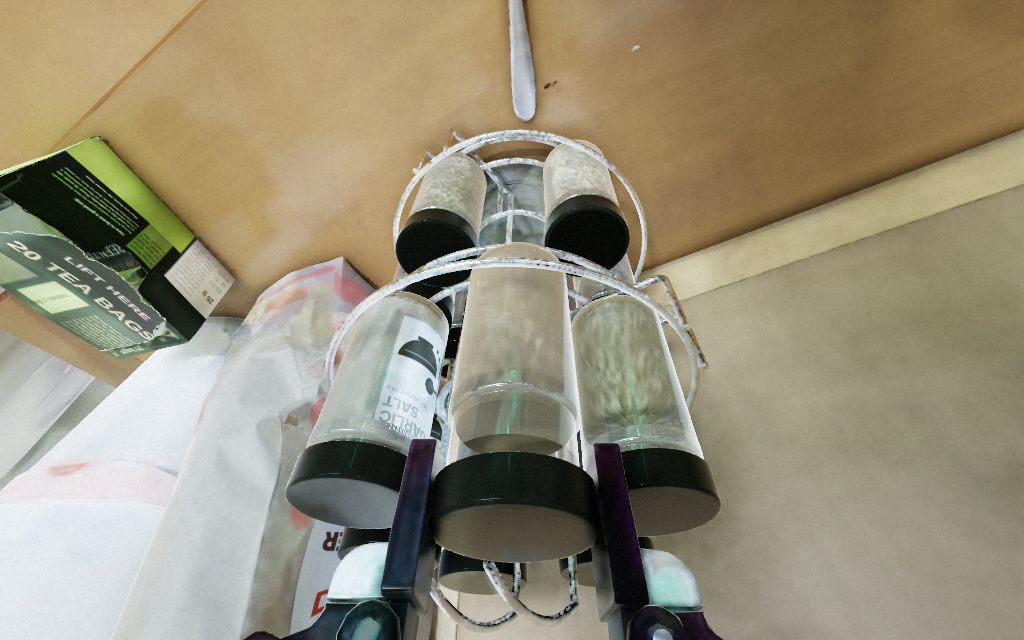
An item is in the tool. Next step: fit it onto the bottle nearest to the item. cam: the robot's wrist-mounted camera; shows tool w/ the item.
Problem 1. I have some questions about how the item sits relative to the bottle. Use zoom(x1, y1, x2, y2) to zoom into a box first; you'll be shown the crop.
zoom(380, 350, 610, 580)
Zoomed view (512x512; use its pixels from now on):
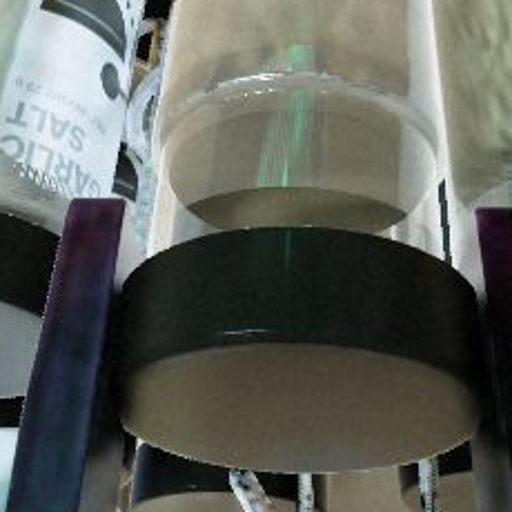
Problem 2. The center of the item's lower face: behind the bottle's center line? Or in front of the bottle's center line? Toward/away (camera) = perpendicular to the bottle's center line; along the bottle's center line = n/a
in front
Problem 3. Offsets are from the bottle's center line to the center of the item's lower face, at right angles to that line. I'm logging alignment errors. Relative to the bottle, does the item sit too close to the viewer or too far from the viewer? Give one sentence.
It sits too close to the viewer.
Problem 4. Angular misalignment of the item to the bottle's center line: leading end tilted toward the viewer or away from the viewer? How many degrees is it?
toward, 0.4 degrees
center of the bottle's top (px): (297, 184)
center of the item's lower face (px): (298, 312)
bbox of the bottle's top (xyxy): [168, 109, 426, 246]
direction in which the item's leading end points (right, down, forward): [0.03, -0.70, 0.71]
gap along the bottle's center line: 19 mm
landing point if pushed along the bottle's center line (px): (302, 176)
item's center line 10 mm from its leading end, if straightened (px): (296, 395)
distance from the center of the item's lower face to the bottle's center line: 2 mm
